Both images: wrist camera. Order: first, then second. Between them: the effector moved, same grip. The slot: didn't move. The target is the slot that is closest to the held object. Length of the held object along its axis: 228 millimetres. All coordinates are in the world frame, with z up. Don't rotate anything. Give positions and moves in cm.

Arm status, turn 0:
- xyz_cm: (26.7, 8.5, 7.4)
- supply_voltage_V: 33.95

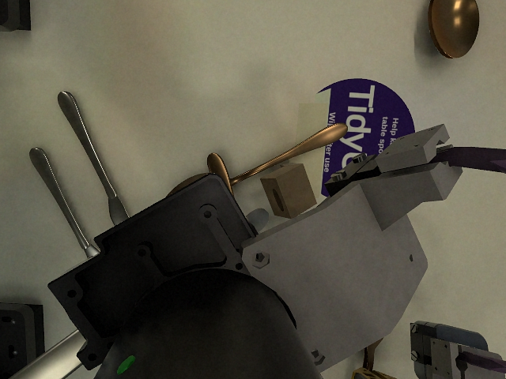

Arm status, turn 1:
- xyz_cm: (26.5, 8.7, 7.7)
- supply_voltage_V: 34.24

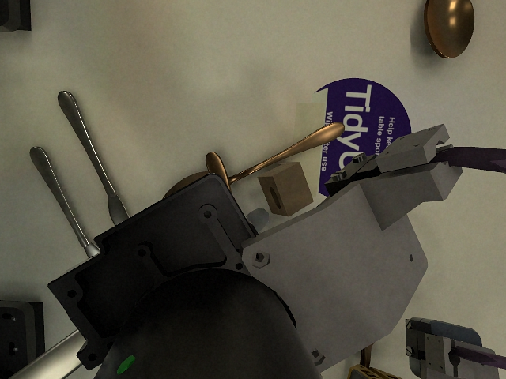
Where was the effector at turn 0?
(26.7, 8.5, 7.4)
